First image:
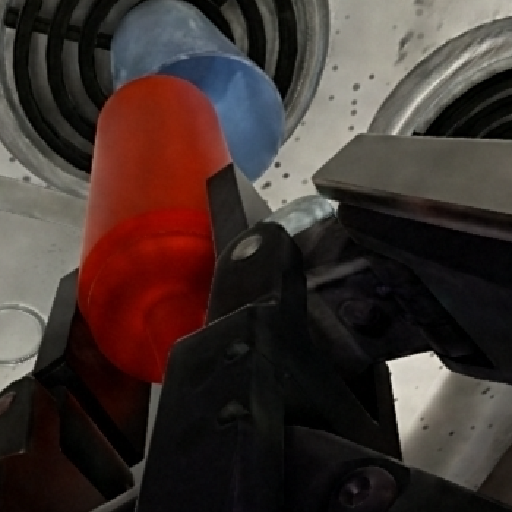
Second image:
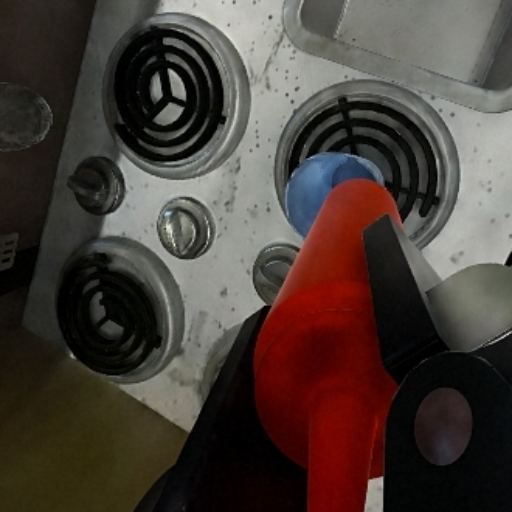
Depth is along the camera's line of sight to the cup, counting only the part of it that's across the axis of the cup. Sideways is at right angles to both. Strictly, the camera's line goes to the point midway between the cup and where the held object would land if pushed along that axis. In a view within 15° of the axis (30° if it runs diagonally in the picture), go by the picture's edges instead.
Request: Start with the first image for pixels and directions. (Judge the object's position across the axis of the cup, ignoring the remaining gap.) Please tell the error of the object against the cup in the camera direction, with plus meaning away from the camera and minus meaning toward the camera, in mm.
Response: -8.4 mm
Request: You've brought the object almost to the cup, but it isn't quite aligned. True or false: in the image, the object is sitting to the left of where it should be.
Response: True
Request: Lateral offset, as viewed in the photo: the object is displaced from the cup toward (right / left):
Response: Left
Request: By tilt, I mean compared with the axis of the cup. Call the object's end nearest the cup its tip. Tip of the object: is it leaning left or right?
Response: Right.
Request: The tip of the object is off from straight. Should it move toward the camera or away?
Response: toward
